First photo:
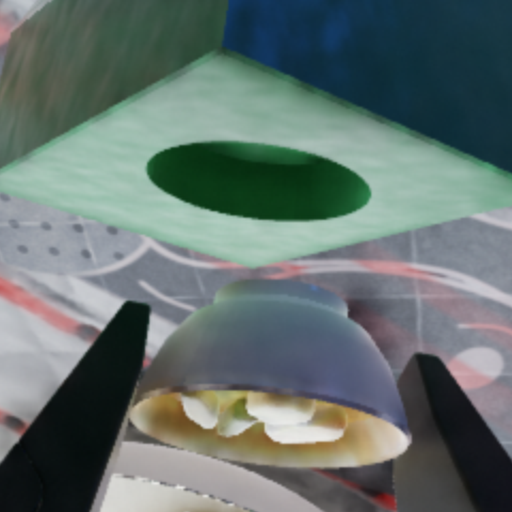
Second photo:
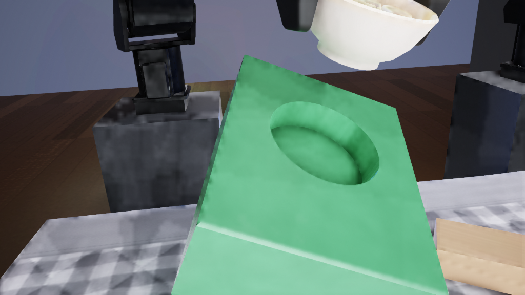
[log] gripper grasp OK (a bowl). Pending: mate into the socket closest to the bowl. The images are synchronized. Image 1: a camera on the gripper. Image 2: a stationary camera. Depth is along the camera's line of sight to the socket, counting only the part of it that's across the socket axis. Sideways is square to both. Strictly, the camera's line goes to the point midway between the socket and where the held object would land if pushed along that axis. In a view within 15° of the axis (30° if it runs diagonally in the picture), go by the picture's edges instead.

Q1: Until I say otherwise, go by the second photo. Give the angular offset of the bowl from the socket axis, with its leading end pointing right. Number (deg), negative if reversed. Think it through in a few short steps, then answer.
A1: Leading end at (347, 55)
10 mm back along its center line: (359, 26)
If it were straight, that would be at (361, 28)
The difference has a component of 3.6 px left
At about 3.14 px/mm, that's 3.6 / 3.14 = 1.1 mm
Its tail end leans asin(1.1 / 10) = 6° that way, so its leading end points right
Answer: 6
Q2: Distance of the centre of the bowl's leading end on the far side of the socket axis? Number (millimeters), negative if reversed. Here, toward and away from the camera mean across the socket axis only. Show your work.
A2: The second photo: leading end at (347, 55), socket at (325, 139)
The first photo: leading end at (281, 305), socket at (258, 185)
Let g be the gap along the axis, d the offset away from the second photo's camera, and s the offset to the right in the second photo
s ≈ -7.6 mm
In the second photo it looks 27.8 mm out along the axis: 0.83 g + 0.56 d + 0.02 s = 27.8
In the first photo it looks 18.4 mm out along the axis: 0.94 g - 0.2 d + 0.26 s = 18.4
Solving: g = 24.6 mm, d = 13.5 mm
Answer: 13.5
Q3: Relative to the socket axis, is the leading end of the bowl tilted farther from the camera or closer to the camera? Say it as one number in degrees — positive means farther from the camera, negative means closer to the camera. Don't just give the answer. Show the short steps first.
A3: If it were straight, the bowl would be seen about 68° from end-on
It's seen about 73° from end-on
Its tail end leans 73 - 68 = 5° farther from the camera, so its leading end points closer to the camera
Answer: -5
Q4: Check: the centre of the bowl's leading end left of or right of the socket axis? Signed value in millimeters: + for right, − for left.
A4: -7.6
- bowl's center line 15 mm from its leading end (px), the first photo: (271, 398)
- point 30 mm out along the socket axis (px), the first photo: (237, 350)
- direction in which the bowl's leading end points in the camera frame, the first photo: [0.10, -0.86, 0.50]
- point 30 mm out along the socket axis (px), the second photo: (368, 67)
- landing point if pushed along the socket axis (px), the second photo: (317, 111)
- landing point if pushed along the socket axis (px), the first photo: (297, 161)
